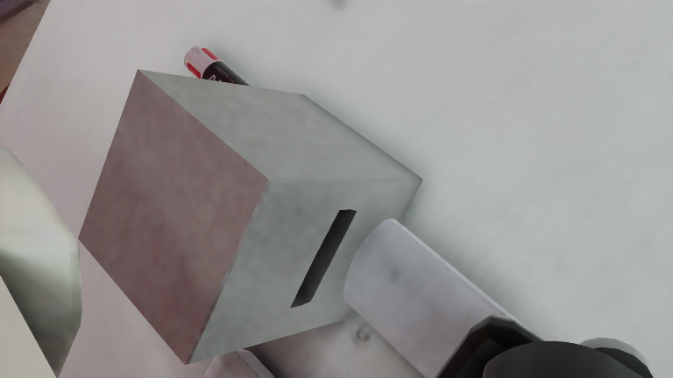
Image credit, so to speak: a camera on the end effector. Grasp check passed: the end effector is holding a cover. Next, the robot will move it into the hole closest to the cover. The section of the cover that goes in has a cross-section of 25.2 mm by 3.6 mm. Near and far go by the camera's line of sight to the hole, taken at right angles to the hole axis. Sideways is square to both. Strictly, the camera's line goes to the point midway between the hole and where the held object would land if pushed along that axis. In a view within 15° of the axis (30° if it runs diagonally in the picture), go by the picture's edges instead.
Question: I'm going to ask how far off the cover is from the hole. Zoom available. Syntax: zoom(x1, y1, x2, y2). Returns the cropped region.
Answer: zoom(270, 110, 530, 370)
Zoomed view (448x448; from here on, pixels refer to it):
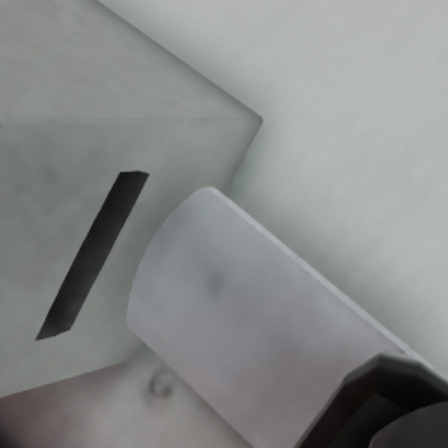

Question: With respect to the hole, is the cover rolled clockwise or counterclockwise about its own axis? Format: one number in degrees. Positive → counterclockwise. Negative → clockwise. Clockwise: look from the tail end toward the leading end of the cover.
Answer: +3

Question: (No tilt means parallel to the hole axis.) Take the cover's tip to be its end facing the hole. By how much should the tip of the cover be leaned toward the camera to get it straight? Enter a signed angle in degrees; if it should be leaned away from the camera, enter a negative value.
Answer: -3°

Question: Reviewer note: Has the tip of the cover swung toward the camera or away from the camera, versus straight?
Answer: The tip has swung 3° toward the camera.

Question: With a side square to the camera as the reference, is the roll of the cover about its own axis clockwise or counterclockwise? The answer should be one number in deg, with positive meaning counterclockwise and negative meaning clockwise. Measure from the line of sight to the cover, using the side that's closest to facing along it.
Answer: +29

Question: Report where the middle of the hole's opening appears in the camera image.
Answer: (91, 256)

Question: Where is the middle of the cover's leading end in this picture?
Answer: (153, 243)

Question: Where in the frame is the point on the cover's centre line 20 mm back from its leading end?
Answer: (258, 335)

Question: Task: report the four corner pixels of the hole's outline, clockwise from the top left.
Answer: (118, 172), (152, 169), (68, 333), (33, 341)

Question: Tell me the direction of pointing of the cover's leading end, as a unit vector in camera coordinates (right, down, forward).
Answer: [-0.68, -0.57, 0.46]

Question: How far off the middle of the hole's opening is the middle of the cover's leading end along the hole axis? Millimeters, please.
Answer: 6.4 mm

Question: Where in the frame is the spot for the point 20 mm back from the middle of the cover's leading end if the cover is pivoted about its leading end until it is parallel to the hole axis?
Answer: (257, 331)

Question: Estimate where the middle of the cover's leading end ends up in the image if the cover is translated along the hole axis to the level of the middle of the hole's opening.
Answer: (122, 218)
